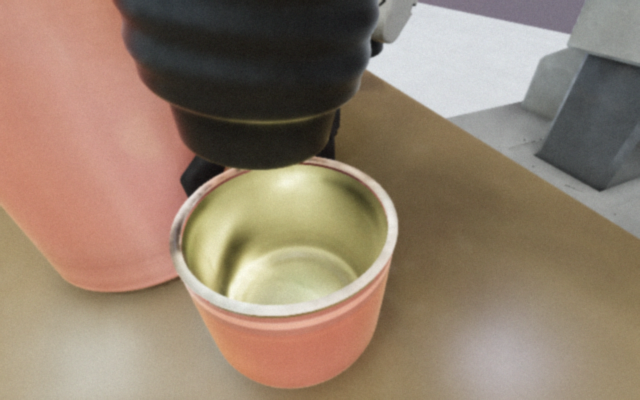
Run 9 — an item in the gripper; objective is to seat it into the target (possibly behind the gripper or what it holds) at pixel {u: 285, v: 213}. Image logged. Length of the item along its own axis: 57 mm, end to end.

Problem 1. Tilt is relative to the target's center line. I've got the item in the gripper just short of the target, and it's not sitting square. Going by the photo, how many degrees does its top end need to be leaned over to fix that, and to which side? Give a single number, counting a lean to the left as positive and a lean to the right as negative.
7°
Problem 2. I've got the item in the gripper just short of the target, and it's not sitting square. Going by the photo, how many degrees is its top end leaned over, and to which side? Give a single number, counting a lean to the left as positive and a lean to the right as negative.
-7°
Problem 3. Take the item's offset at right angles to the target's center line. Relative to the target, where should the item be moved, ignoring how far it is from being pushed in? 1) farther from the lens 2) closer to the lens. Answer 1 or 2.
1
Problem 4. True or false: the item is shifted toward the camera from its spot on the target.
True
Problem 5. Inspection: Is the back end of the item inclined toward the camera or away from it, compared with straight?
The back end is inclined 4° toward the camera.
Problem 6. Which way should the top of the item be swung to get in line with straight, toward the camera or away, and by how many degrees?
Away from the camera, 4°
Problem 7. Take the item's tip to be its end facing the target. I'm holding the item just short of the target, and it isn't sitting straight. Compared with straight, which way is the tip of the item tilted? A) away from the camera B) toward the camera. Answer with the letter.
A
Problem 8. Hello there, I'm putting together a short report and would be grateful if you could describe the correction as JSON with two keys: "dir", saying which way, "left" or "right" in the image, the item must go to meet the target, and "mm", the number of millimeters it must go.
{"dir": "right", "mm": 4.2}
